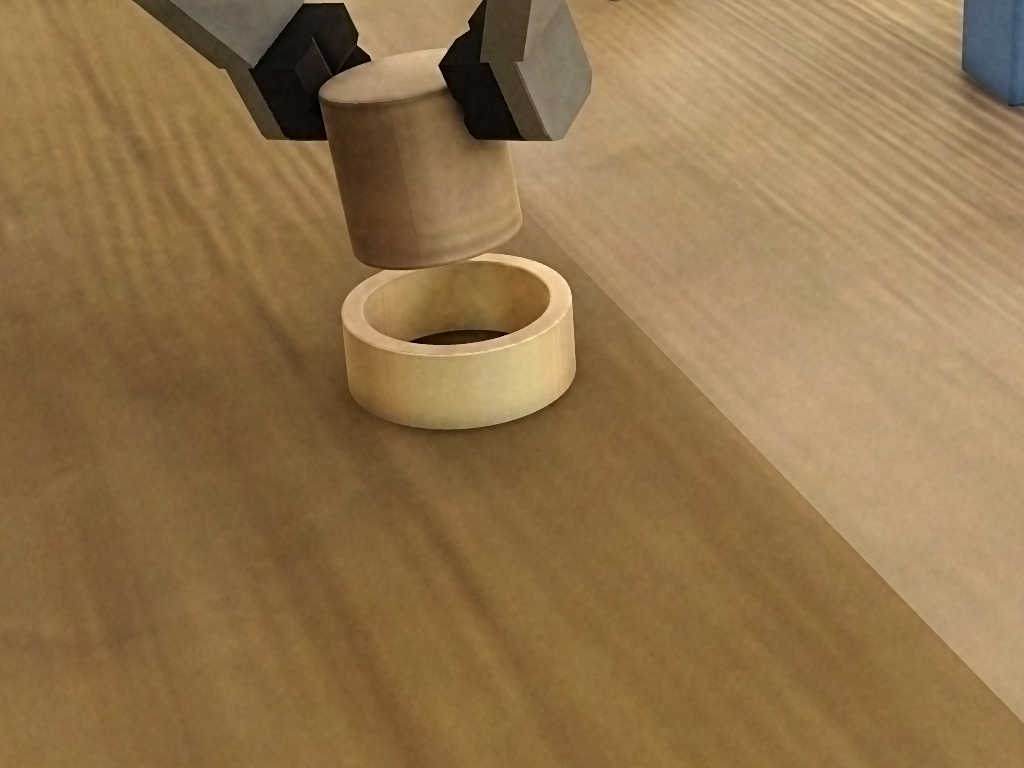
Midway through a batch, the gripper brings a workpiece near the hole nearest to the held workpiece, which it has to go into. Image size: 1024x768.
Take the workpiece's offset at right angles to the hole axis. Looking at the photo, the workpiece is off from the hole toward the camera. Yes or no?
Yes
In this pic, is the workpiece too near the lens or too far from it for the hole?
Too near
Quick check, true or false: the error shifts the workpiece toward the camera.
True
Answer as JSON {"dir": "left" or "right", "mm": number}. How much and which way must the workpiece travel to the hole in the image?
{"dir": "right", "mm": 2.2}
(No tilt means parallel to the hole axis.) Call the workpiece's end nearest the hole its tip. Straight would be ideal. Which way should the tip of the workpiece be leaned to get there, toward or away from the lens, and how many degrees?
Away from the lens, 5°
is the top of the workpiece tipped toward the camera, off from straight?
no
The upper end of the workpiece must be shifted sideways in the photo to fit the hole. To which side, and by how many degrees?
Right, 6°
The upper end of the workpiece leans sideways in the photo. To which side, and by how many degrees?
Left, 6°
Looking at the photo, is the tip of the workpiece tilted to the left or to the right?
To the right.
